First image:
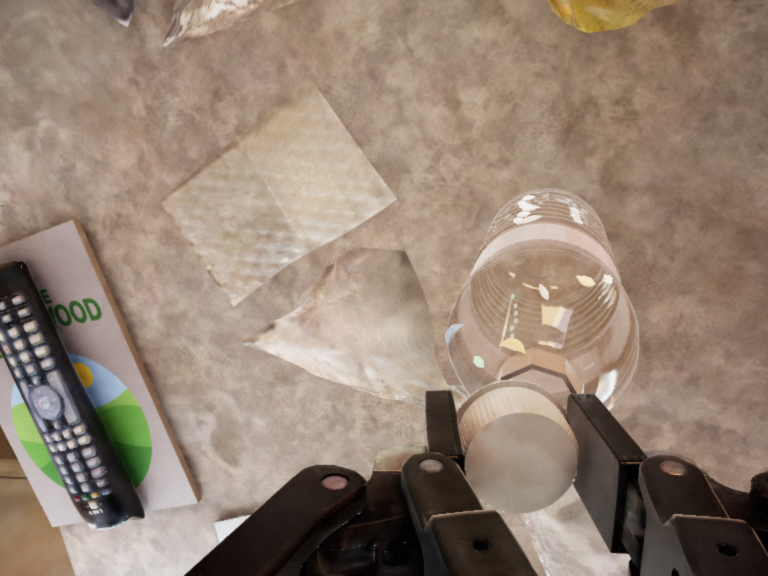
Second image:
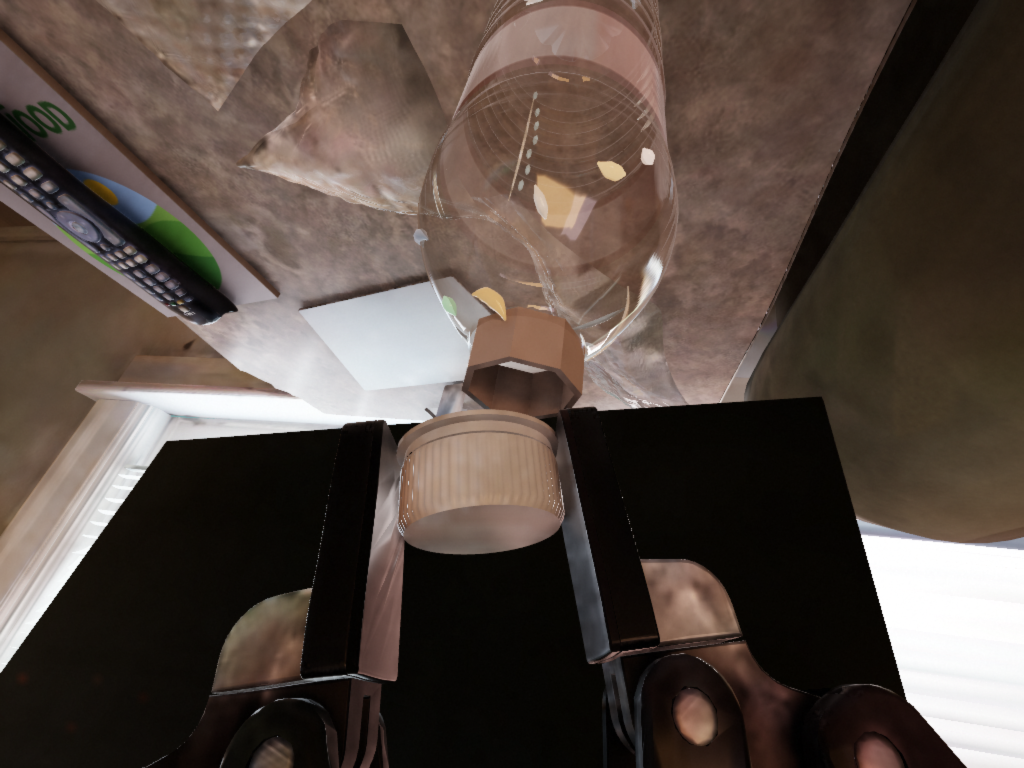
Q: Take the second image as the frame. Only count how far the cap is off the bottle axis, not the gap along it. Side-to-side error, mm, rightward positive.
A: -5.9 mm

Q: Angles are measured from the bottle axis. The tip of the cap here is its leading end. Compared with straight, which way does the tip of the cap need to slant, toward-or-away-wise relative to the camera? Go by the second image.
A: Toward the camera

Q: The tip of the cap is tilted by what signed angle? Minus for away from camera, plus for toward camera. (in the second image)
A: -6°

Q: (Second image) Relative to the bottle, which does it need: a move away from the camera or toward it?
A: toward

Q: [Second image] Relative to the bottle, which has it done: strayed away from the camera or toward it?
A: away

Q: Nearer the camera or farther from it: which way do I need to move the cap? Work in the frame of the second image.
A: Nearer the camera.

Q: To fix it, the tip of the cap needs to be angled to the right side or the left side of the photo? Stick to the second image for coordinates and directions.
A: It needs to be angled to the right side.

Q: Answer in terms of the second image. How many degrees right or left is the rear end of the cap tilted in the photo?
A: 13° right.
